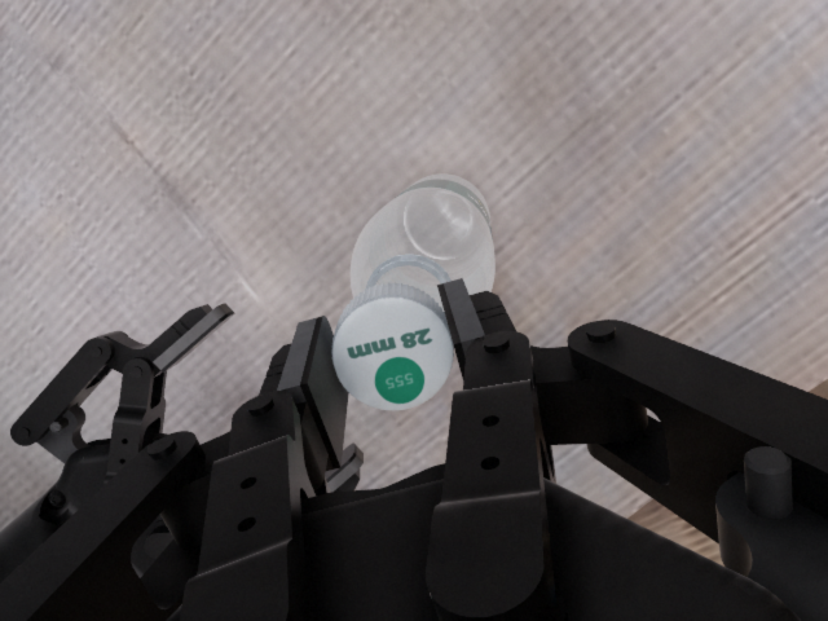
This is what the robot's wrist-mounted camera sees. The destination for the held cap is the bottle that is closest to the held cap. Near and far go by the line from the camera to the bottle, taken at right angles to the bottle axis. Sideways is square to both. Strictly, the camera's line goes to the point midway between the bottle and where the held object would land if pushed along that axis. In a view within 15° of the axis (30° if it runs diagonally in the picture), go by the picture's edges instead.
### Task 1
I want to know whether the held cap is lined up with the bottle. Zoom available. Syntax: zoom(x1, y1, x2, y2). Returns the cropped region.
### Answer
zoom(310, 220, 510, 420)
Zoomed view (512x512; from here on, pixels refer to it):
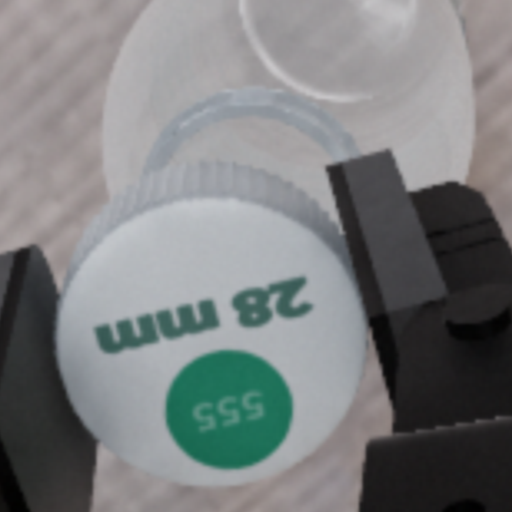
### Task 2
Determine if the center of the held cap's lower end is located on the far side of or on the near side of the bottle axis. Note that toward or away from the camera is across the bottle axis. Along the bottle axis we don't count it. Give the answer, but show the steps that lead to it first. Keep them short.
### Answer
Leading end at (213, 304), bottle at (241, 237)
Gap along the axis ≈ 34.2 mm
Pushed straight on, it lands at (251, 224)
Its miss has a component of 16.2 px to the near side
Scale that way ≈ 7.65 px/mm
Offset = 16.2 / 7.65 = 2.1 mm
So: near side
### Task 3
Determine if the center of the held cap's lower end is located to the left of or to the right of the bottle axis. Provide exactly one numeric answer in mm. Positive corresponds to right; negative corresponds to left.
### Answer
0.4
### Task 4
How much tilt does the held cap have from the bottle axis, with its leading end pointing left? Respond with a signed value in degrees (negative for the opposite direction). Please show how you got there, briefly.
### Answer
Leading end at (213, 304)
10 mm back along its center line: (211, 333)
If it were straight, that would be at (199, 333)
The difference has a component of 10.9 px right
At about 10.21 px/mm, that's 10.9 / 10.21 = 1.1 mm
Its rear end leans asin(1.1 / 10) = 6° that way, so its leading end points left
So: 6
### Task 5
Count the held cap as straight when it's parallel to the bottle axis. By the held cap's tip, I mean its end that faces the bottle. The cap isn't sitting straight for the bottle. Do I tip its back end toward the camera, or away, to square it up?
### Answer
Away
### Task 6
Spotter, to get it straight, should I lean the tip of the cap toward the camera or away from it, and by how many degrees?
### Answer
Toward the camera, 3°
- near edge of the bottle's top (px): (285, 145)
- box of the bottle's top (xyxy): [139, 136, 344, 336]
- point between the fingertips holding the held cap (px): (208, 315)
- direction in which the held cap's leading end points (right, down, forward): [-0.01, -0.24, 0.97]
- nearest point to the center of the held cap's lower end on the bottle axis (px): (201, 319)
